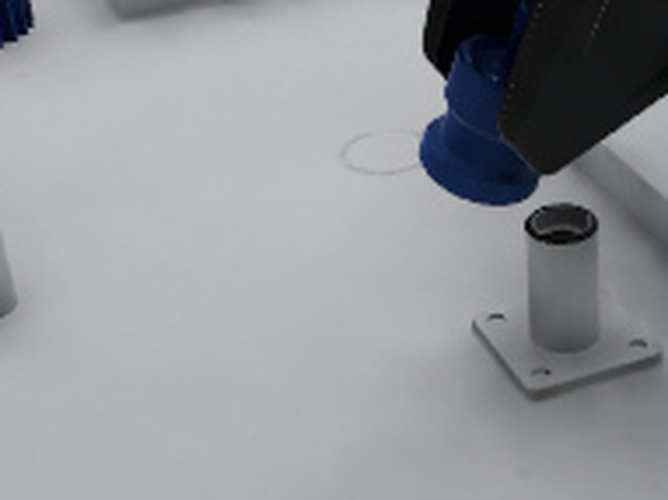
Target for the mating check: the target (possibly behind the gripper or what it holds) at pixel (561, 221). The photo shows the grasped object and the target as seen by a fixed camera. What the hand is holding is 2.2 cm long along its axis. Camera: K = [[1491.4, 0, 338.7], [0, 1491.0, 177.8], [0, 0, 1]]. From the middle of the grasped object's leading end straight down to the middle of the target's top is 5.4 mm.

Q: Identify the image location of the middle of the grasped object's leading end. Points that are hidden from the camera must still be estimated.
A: (476,169)

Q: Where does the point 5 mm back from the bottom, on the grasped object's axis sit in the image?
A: (489,134)

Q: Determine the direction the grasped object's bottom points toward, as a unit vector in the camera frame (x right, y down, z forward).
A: [-0.24, 0.79, 0.57]

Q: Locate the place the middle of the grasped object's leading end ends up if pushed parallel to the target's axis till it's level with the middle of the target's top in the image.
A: (479,210)

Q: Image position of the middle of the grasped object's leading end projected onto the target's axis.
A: (560,179)

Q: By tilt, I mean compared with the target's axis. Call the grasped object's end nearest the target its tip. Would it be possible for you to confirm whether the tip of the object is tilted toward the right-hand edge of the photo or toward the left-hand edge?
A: It is tilted toward the left-hand edge.

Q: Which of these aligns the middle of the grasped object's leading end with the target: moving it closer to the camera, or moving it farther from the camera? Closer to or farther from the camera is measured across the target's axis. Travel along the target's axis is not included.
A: closer

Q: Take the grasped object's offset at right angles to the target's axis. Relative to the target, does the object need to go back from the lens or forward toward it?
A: Forward toward the lens, 3 mm.

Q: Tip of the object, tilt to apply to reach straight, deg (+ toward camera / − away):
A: 6°

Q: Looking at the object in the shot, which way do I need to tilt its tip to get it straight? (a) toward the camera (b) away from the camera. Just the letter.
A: a
